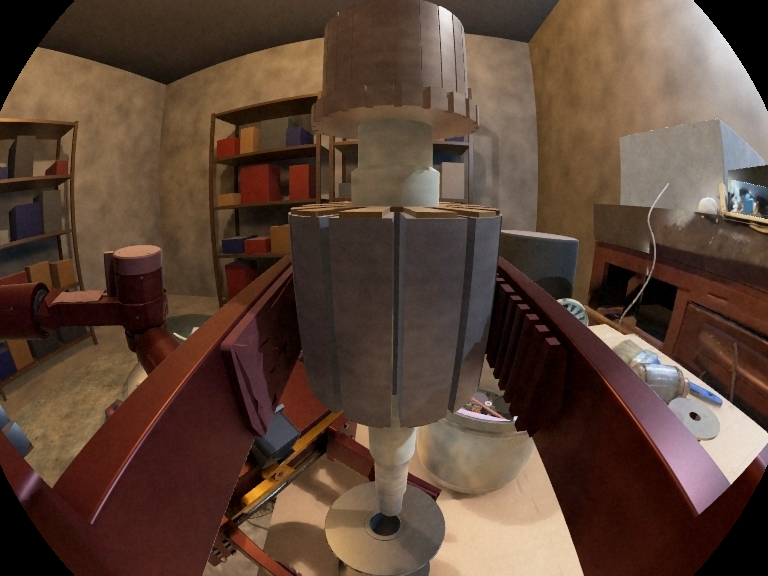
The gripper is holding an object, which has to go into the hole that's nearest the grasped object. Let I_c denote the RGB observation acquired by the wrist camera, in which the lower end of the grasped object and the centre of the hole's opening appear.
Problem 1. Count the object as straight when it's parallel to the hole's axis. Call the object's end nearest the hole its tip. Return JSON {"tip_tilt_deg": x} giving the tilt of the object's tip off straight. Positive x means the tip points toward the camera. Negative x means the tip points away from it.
{"tip_tilt_deg": -4}
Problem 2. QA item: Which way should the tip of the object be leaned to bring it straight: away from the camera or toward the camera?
The tip should be leaned 4° toward the camera.
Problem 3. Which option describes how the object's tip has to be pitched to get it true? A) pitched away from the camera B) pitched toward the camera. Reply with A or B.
B
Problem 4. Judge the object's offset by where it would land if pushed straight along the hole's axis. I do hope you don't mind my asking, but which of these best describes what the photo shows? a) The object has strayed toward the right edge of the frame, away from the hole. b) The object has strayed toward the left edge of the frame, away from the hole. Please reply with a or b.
a
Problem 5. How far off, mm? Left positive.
-2.1 mm
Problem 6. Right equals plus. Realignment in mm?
-2.1 mm
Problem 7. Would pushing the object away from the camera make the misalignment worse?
Yes
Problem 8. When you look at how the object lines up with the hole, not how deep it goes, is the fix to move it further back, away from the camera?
No
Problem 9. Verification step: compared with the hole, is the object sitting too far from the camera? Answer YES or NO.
YES
